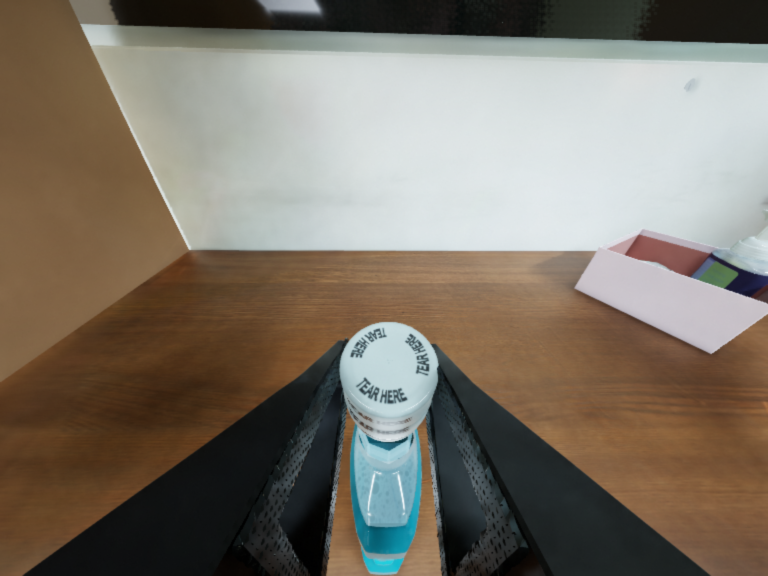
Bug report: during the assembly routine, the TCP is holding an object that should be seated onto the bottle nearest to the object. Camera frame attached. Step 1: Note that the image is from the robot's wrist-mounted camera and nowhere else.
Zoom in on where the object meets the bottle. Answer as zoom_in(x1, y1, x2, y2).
zoom_in(330, 270, 520, 460)
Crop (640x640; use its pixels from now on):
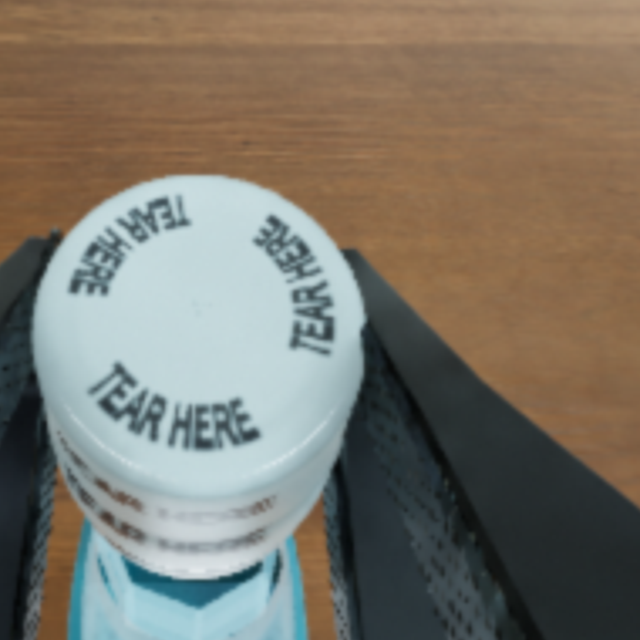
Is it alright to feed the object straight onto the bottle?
No. Swing the object's top 11° farther from the camera, pivoting on its leading end. Then push it straight on.
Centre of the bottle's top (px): [191, 509]
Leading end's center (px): [193, 426]
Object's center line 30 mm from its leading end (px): [198, 319]
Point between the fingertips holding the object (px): [195, 273]
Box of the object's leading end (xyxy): [64, 305, 323, 580]
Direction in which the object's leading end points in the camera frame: [0.00, 0.68, 0.73]
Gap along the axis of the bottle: 20.9 mm
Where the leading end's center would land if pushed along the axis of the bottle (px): [190, 506]
